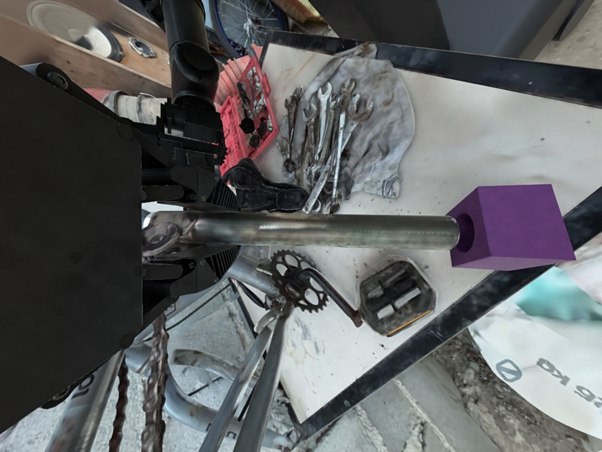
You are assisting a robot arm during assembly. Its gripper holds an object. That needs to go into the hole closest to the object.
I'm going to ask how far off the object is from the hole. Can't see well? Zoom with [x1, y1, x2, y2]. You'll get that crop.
[310, 170, 510, 370]
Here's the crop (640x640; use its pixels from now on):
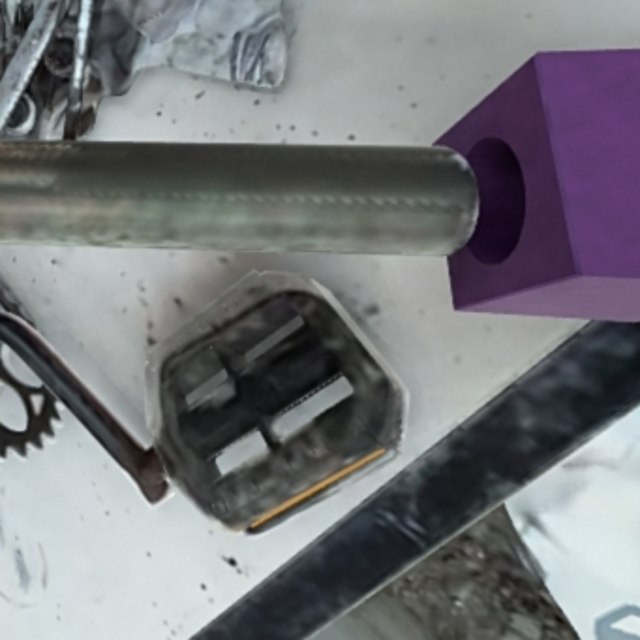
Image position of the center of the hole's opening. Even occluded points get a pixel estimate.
[488, 200]
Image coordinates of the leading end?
[439, 201]
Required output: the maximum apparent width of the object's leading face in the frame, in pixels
111
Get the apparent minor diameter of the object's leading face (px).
75
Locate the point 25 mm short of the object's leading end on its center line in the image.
[335, 199]
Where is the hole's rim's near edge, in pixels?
[526, 201]
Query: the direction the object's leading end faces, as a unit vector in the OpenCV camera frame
[1.00, 0.02, -0.07]
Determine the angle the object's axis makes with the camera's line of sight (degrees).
57.1
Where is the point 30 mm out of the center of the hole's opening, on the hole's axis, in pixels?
[352, 198]
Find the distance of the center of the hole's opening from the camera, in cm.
20.1 cm
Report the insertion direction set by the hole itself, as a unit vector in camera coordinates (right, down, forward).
[0.96, 0.02, -0.27]
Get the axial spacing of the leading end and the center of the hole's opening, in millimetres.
11.1
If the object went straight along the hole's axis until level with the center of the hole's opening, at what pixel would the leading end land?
[492, 202]
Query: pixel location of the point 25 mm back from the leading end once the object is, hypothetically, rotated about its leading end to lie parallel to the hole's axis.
[327, 198]
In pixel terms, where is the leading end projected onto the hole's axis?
[436, 199]
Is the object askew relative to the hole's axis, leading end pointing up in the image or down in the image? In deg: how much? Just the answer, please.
0.0 degrees
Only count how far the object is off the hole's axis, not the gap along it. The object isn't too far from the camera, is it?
No, it isn't.
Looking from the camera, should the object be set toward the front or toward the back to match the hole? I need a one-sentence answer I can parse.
It should be set toward the back.
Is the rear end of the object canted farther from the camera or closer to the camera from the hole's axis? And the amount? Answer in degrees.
11.5 degrees closer
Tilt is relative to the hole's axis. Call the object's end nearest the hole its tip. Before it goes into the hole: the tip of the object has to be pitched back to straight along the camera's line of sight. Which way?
Toward the lens
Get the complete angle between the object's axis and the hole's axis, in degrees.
11.5
